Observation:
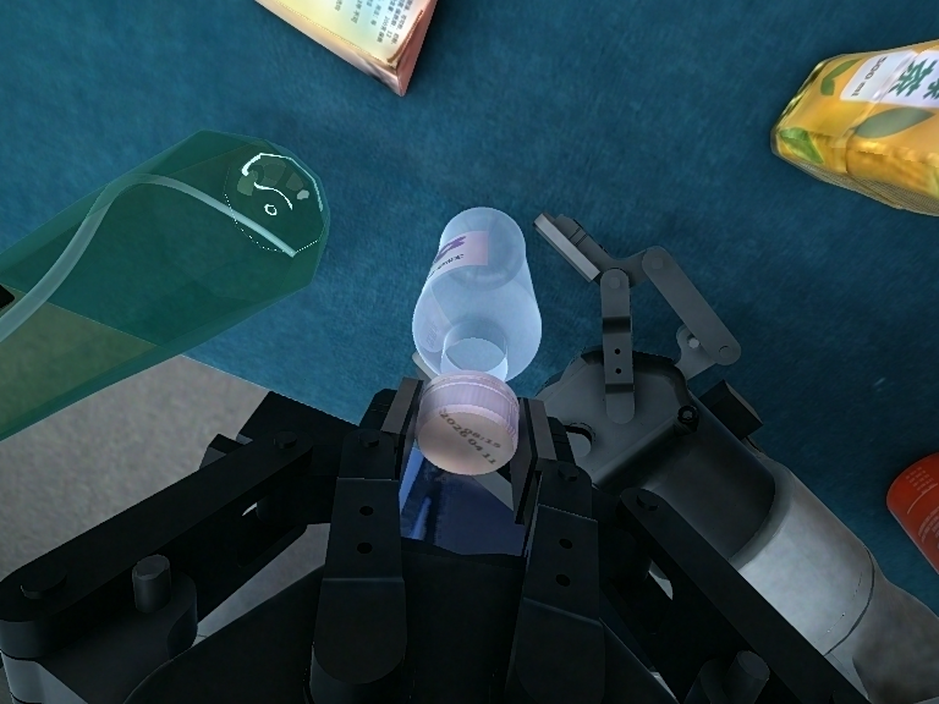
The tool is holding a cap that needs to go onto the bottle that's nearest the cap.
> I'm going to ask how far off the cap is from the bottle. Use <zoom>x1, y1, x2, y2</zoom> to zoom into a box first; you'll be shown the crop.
<zoom>410, 310, 580, 480</zoom>
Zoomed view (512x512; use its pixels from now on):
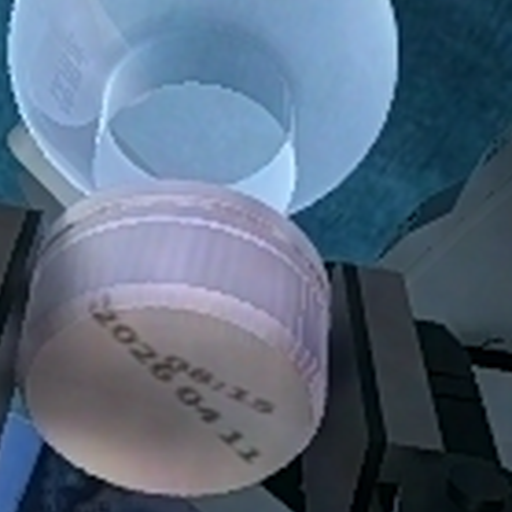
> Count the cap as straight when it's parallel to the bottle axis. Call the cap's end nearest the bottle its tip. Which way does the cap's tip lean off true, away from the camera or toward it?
Toward
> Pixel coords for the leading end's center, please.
(180, 288)
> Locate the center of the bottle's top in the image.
(194, 172)
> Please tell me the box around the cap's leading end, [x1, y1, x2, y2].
[34, 177, 329, 386]
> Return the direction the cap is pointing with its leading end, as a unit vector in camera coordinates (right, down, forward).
[0.10, -0.63, 0.77]
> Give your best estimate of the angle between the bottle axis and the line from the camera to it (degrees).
31°
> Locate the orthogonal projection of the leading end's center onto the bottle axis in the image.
(183, 276)
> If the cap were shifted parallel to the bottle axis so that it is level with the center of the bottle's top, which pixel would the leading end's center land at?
(192, 184)
